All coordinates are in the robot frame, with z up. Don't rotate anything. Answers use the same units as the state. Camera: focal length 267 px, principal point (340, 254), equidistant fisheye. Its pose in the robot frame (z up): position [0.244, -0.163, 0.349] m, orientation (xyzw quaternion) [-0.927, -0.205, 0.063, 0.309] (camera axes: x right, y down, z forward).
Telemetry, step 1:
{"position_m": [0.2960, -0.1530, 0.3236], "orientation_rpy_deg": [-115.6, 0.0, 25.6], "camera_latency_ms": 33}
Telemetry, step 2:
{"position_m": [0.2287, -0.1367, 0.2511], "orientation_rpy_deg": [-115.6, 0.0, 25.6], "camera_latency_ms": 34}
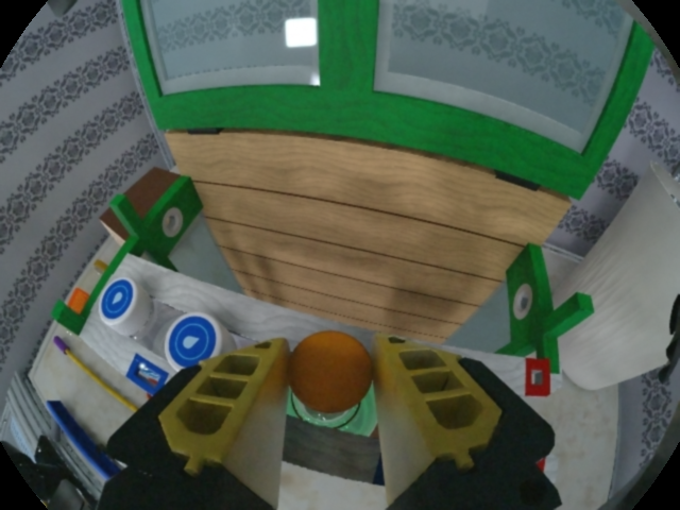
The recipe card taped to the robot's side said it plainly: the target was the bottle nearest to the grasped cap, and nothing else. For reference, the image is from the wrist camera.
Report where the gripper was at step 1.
[0.2960, -0.1530, 0.3236]
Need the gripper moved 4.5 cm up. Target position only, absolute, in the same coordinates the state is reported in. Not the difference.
[0.2287, -0.1367, 0.2961]
